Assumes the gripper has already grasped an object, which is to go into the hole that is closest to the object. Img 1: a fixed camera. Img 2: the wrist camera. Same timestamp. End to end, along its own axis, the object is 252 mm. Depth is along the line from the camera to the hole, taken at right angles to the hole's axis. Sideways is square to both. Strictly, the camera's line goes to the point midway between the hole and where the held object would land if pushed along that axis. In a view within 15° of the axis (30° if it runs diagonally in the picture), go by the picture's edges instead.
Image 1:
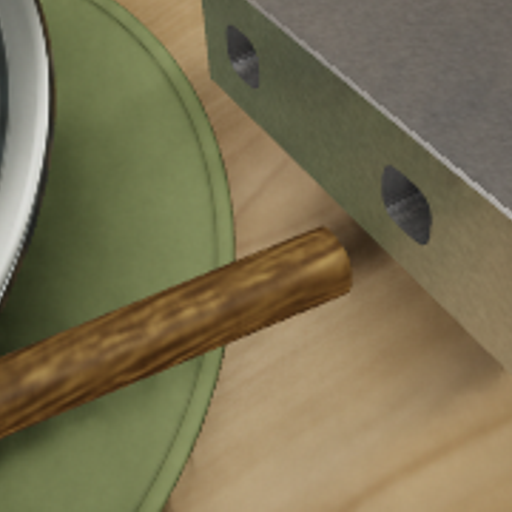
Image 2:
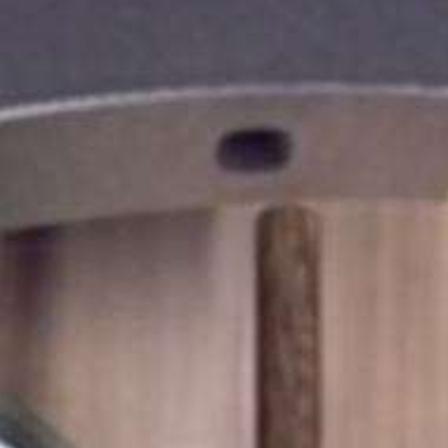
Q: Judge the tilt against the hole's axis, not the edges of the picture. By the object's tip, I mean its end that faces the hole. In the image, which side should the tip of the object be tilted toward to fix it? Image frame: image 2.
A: Left
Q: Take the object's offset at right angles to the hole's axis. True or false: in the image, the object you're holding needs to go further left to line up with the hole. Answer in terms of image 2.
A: True
